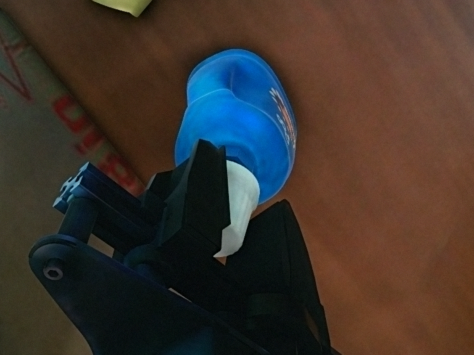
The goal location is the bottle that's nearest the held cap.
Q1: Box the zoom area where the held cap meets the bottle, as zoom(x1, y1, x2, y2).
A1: zoom(170, 120, 300, 250)
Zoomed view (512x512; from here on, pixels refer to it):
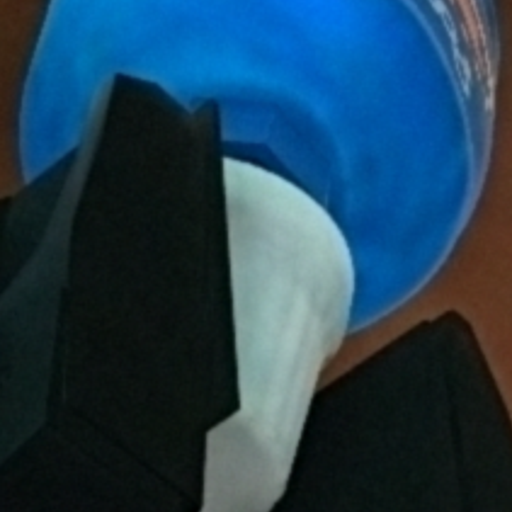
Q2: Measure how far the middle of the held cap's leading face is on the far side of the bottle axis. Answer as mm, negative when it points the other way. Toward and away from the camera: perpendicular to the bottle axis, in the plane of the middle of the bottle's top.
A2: -0.5
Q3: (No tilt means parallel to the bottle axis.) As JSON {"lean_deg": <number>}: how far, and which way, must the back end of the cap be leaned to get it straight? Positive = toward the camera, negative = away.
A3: {"lean_deg": 23.9}
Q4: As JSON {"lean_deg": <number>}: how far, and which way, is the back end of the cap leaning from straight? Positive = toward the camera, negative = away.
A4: {"lean_deg": -23.9}
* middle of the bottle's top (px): (216, 240)
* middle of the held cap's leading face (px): (210, 257)
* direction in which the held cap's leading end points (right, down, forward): [0.15, -0.69, 0.71]
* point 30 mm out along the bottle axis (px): (176, 377)
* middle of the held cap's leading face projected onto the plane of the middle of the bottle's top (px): (216, 235)
